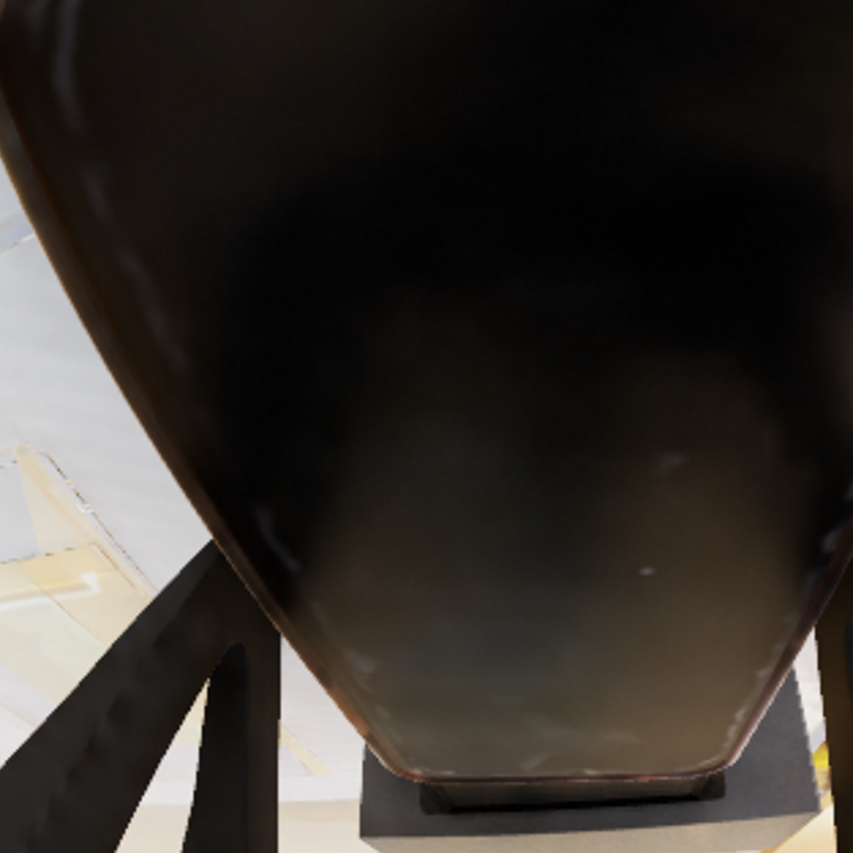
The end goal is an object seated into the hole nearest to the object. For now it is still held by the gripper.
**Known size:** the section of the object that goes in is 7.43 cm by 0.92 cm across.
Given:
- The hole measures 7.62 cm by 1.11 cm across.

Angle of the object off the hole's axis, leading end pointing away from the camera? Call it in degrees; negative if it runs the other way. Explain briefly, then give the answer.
Leading end at (562, 766)
50 mm back along its center line: (550, 658)
If it were straight, that would be at (551, 662)
The difference has a component of 4.2 px further from the camera
At about 5.84 px/mm, that's 4.2 / 5.84 = 0.7 mm
Its back end leans asin(0.7 / 50) = 1° that way, so its leading end points nearer to the camera
Final answer: -1
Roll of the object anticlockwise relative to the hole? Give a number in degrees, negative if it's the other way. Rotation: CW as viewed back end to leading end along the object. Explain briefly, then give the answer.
Across its leading end, its midline runs from (425, 768) to (700, 761)
Matched to the hole, that would run from (425, 771) to (700, 757)
So it's rolled about 2° clockwise
Final answer: -2
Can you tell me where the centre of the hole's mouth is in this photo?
(572, 787)
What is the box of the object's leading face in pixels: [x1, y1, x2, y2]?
[424, 744, 700, 785]
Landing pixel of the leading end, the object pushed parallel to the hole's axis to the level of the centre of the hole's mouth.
(564, 788)
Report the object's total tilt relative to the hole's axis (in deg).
1°
